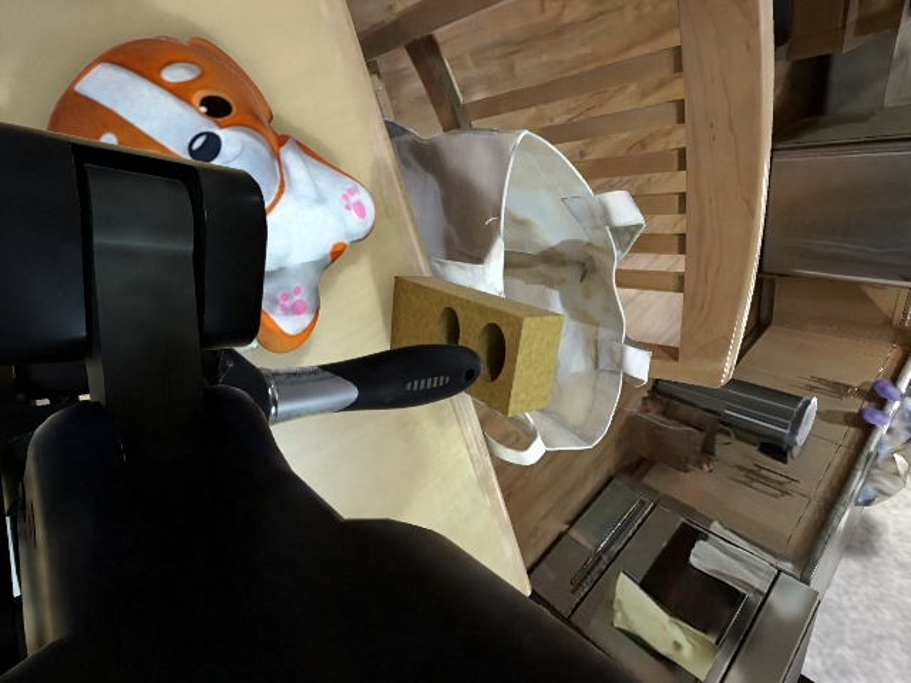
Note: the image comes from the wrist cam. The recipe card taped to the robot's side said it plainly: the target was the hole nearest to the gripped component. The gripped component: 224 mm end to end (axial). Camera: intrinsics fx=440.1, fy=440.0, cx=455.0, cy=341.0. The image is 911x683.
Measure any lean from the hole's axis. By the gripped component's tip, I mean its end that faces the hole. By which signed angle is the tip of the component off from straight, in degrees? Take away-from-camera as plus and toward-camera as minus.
+2°

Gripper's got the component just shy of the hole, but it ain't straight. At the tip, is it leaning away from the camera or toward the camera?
Away

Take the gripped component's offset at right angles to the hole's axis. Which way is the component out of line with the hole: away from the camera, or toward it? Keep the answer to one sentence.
It is out of line toward the camera.

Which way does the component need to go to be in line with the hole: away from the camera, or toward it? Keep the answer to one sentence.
It needs to go away from the camera.

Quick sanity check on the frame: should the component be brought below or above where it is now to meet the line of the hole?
Above

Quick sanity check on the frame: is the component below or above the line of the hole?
Below
